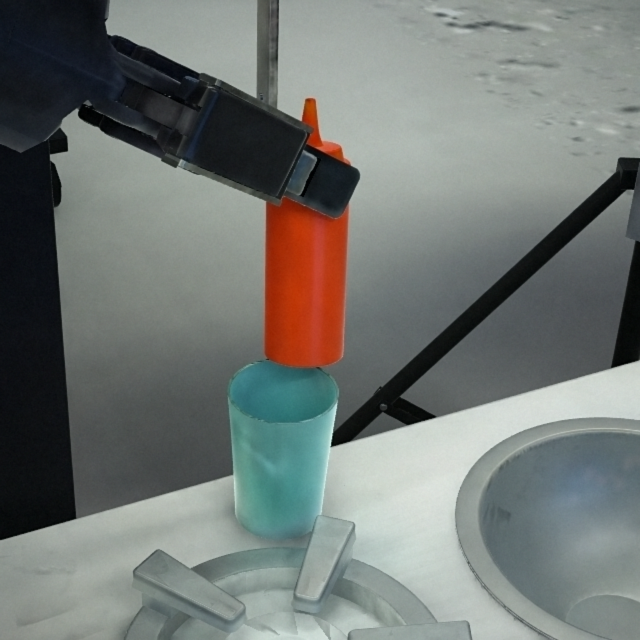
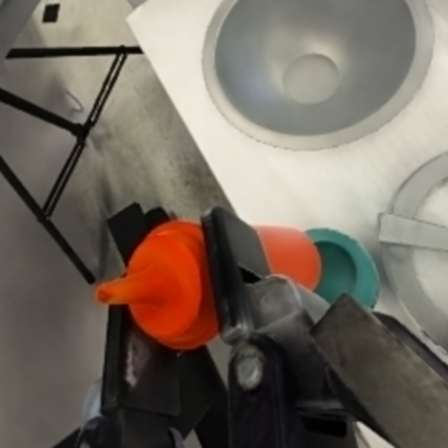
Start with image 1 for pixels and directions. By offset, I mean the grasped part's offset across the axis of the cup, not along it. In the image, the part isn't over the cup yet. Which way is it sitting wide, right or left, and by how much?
Right, 8.1 mm
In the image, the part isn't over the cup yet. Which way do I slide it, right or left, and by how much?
Left, 8.1 mm
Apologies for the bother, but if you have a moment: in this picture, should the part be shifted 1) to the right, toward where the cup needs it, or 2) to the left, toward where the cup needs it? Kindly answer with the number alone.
2
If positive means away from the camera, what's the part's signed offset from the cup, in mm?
+16.7 mm
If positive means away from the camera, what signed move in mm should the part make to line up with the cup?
-16.7 mm
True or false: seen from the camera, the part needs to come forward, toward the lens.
True
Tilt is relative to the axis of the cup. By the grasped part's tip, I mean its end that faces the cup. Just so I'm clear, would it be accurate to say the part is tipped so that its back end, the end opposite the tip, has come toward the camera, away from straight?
No
